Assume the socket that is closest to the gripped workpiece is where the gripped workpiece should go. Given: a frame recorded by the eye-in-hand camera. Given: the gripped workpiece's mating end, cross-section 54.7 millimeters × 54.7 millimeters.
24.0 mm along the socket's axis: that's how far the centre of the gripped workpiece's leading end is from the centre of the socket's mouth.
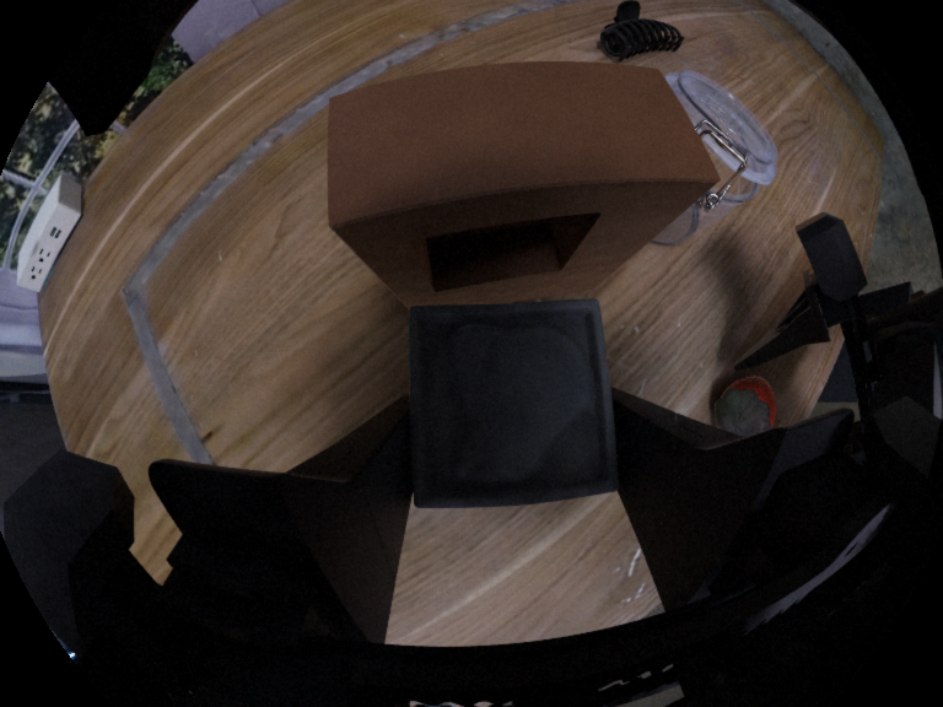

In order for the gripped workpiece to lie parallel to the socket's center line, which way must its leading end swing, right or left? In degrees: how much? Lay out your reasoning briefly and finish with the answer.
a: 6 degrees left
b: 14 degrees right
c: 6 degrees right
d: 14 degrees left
Leading end at [500, 329]
50 mm back along its center line: [509, 474]
If it were straight, that would be at [526, 468]
The difference has a component of 16.2 px left
At about 2.93 px/mm, that's 16.2 / 2.93 = 5.5 mm
Its rear end leans asin(5.5 / 50) = 6° that way, so its leading end points right
Final answer: a
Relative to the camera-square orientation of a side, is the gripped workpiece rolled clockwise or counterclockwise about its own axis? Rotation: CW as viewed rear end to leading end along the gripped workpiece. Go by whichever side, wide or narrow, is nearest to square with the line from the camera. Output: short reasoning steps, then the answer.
Across its leading end, its midline runs from [422, 333] to [575, 326]
Square to the camera, that would run from [424, 335] to [576, 324]
So it's rolled about 5° clockwise
Final answer: Clockwise
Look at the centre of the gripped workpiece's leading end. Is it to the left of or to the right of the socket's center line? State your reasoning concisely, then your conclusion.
Leading end at [500, 329], socket at [503, 257]
Gap along the axis ≈ 24.0 mm
Pushed straight in, it lands at [487, 265]
Its miss has a component of 17.4 px left
Scale that way ≈ 2.8 px/mm
Offset = 17.4 / 2.8 = 6.2 mm
Final answer: Left
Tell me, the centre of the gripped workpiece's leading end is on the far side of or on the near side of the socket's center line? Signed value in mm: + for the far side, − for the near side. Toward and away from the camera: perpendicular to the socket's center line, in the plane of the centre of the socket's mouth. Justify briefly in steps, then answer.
Leading end at [500, 329], socket at [503, 257]
Gap along the axis ≈ 24.0 mm
Pushed straight in, it lands at [487, 265]
Its miss has a component of 4.0 px to the far side
Scale that way ≈ 0.9 px/mm
Offset = 4.0 / 0.9 = 4.4 mm
Final answer: +4.4
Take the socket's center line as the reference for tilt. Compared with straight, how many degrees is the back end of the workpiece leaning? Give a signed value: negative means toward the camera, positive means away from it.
-10°
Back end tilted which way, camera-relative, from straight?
Toward the camera.
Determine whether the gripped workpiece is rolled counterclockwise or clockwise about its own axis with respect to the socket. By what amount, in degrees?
Clockwise, 1 degree
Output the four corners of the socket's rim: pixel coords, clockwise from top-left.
[409, 241], [602, 212], [561, 270], [434, 292]
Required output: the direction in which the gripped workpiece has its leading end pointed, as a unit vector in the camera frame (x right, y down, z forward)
[-0.05, -0.97, 0.25]
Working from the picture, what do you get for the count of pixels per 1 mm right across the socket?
2.8
